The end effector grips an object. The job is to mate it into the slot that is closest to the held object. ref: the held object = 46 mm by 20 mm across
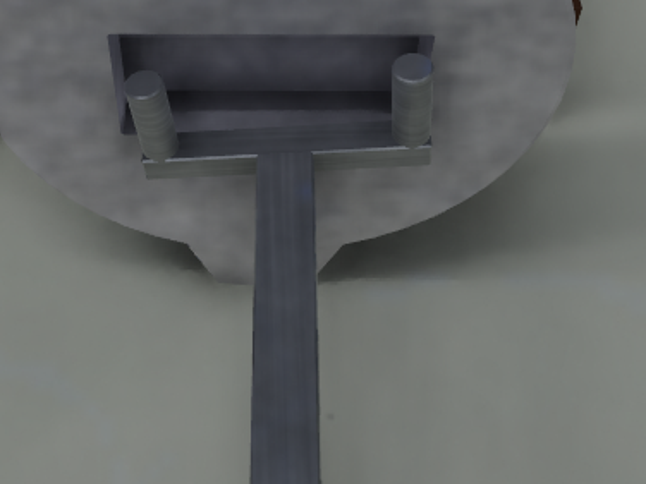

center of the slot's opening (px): (269, 87)
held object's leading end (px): (281, 104)
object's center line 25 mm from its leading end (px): (281, 235)
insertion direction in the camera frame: [0.02, -0.79, 0.61]
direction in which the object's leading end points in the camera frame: [0.03, -0.80, 0.60]
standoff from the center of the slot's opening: 3.6 mm
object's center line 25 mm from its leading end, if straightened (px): (284, 234)
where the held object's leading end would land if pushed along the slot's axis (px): (281, 88)
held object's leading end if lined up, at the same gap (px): (269, 104)
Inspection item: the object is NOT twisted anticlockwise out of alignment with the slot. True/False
False
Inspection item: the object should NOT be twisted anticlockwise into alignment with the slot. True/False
True
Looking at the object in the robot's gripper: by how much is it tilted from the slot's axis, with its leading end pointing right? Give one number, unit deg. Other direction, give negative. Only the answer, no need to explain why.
+1
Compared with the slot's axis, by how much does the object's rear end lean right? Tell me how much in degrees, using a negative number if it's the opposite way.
-1
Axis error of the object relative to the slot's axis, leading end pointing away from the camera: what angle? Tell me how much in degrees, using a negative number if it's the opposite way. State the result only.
0
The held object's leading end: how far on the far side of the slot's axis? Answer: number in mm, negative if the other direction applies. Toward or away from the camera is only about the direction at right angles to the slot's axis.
+0.1
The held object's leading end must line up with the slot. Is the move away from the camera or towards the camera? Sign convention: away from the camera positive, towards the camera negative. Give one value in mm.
-0.1
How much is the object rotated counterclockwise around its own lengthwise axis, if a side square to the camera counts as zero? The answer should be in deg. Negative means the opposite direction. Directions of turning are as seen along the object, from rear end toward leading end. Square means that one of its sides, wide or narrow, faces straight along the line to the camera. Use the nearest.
+5
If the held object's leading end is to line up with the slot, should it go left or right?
left
